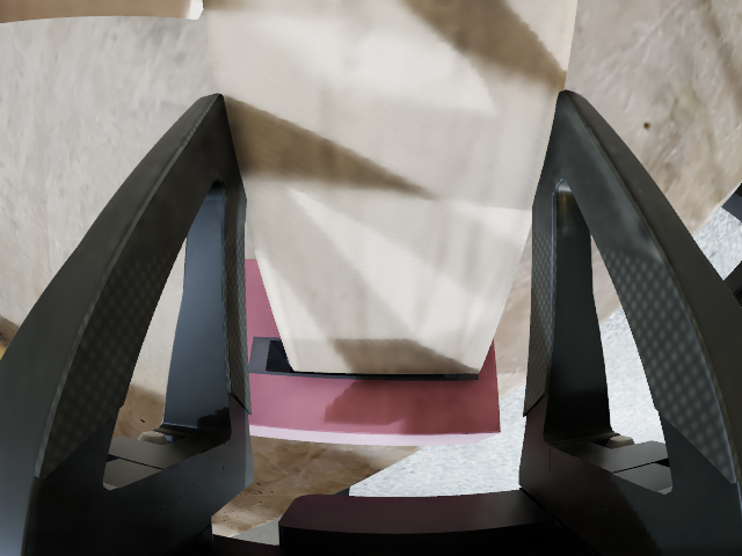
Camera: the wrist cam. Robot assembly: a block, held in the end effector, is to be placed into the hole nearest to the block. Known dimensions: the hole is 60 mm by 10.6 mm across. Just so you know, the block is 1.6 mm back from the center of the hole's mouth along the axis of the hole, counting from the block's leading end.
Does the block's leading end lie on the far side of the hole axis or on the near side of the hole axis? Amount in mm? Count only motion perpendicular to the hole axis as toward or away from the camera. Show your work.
Leading end at (386, 364), hole at (361, 359)
Gap along the axis ≈ 1.6 mm
Pushed straight in, it lands at (386, 366)
Its miss has a component of 9.0 px to the near side
Scale that way ≈ 3.09 px/mm
Offset = 9.0 / 3.09 = 2.9 mm
Answer: 2.9 mm to the near side
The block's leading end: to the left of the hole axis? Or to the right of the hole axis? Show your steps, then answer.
Leading end at (386, 364), hole at (361, 359)
Gap along the axis ≈ 1.6 mm
Pushed straight in, it lands at (386, 366)
Its miss has a component of 24.7 px right
Scale that way ≈ 3.28 px/mm
Offset = 24.7 / 3.28 = 7.5 mm
Answer: right
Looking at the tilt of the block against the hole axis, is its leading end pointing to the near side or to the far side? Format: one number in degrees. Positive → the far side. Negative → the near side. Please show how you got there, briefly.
If it were straight, the block would be seen about 17° from end-on
It's seen about 34° from end-on
Its rear end leans 34 - 17 = 17° to the far side, so its leading end points to the near side
Answer: -17
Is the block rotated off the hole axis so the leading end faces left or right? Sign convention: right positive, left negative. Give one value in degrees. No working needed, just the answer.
-3
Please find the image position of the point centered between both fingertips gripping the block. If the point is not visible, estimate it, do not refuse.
(390, 100)
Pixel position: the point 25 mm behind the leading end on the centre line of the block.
(388, 309)
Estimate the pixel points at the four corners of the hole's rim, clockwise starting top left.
(269, 340), (457, 344), (459, 377), (265, 371)
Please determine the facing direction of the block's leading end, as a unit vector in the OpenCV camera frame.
[0.02, 0.73, 0.68]
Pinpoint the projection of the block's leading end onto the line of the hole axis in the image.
(360, 358)
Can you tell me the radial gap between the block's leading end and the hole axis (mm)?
8.1
